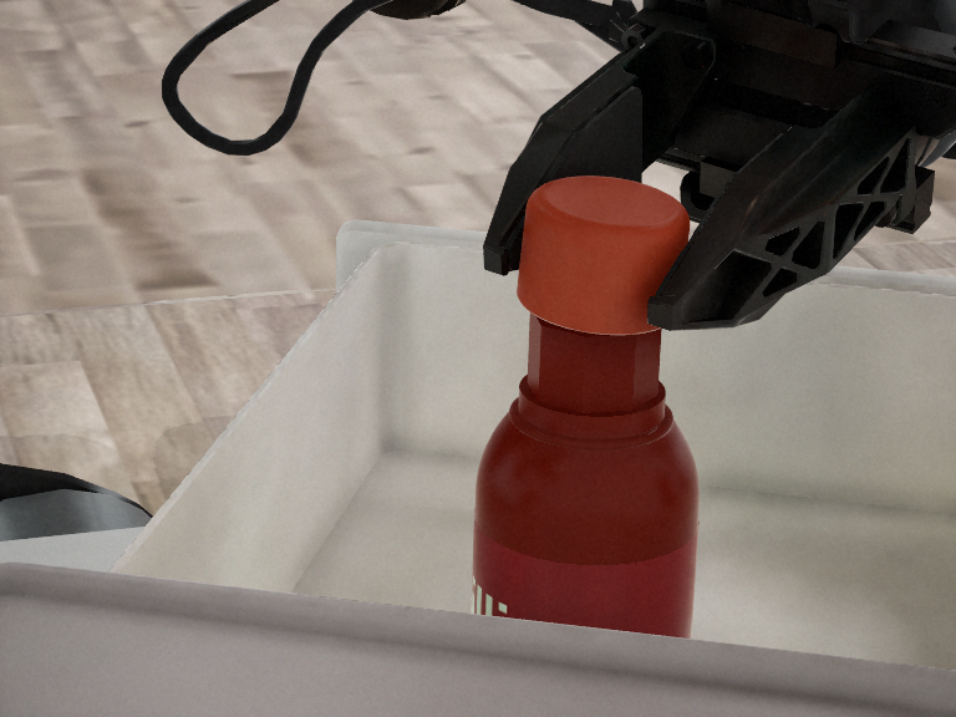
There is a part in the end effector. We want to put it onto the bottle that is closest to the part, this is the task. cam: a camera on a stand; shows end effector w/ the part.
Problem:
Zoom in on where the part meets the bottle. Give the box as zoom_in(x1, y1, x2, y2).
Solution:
zoom_in(480, 120, 720, 360)
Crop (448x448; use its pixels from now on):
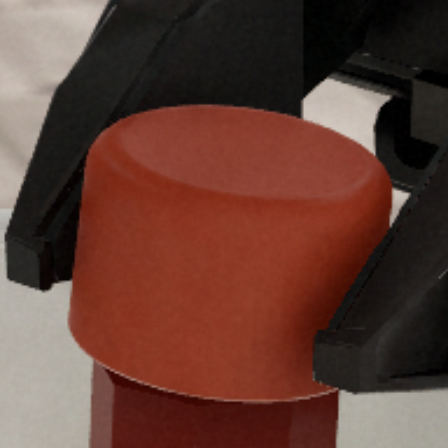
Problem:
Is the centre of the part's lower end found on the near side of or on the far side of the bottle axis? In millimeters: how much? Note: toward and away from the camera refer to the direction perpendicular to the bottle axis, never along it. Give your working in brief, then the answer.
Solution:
Leading end at (218, 340), bottle at (214, 363)
Gap along the axis ≈ 3.4 mm
Pushed straight on, it lands at (217, 372)
Its miss has a component of 8.5 px to the near side
Scale that way ≈ 3.42 px/mm
Offset = 8.5 / 3.42 = 2.5 mm
Answer: near side, 2.5 mm
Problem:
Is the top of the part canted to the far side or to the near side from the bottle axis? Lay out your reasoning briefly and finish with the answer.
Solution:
If it were straight, the part would be seen about 70° from end-on
It's seen about 67° from end-on
Its top leans 70 - 67 = 3° to the near side, so its leading end points to the far side
Answer: near side
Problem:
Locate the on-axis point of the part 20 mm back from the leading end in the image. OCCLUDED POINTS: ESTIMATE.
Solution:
(242, 155)
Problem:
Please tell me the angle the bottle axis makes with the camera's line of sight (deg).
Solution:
70 degrees
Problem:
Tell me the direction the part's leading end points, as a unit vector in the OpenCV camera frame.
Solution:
[-0.10, 0.91, 0.41]
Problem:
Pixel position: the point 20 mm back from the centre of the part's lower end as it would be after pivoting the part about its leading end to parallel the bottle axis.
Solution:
(227, 150)
